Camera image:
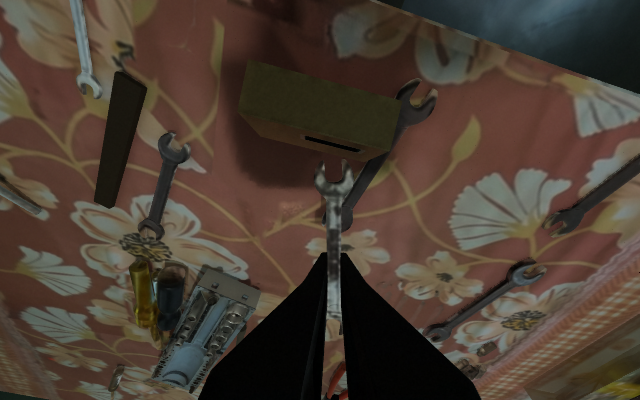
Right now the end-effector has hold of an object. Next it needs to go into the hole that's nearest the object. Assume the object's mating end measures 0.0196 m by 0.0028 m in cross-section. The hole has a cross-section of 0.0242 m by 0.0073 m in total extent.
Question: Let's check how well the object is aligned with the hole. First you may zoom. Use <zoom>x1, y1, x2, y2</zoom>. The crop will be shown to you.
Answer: <zoom>240, 90, 420, 270</zoom>
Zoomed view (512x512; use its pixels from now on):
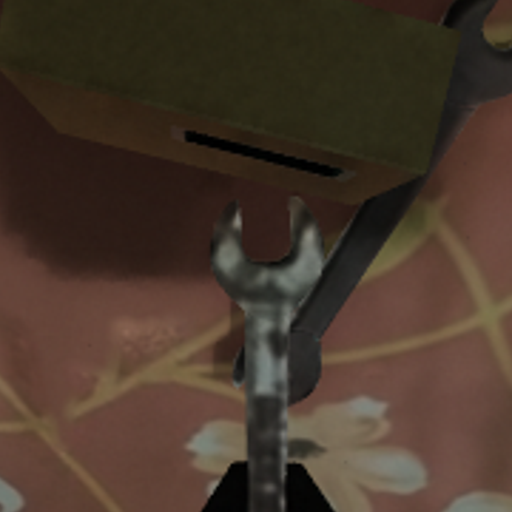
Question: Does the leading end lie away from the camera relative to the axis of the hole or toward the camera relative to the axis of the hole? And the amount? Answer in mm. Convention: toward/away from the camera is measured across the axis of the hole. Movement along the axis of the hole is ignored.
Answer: Away, 10.6 mm
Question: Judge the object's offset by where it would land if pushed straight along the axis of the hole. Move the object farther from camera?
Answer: No
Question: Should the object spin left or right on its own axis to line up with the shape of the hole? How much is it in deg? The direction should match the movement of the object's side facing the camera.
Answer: Right, 6.6°
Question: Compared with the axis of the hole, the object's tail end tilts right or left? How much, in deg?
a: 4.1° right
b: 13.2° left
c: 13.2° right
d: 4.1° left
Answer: c
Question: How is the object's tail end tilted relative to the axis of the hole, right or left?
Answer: Right
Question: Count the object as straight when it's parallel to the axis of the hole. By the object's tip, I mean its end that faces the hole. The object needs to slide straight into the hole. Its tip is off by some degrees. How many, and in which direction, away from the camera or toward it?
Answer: 11.4 degrees, toward the camera.
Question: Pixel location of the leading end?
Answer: x=266, y=196
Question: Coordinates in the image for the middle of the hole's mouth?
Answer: x=262, y=155
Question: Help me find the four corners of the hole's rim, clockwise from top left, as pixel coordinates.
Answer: x=183, y=129, x=345, y=170, x=333, y=178, x=184, y=140
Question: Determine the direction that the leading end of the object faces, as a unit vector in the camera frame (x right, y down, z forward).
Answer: [-0.01, -0.97, -0.23]
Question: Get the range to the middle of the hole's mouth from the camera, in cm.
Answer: 9.3 cm
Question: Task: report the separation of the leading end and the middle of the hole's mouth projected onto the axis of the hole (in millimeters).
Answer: 4.2 mm
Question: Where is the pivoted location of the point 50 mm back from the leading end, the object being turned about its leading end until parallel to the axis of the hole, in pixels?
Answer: x=199, y=481
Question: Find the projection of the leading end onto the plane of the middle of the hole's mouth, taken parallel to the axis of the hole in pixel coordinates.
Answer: x=272, y=171
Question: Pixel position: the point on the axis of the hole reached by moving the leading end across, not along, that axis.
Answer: x=255, y=182
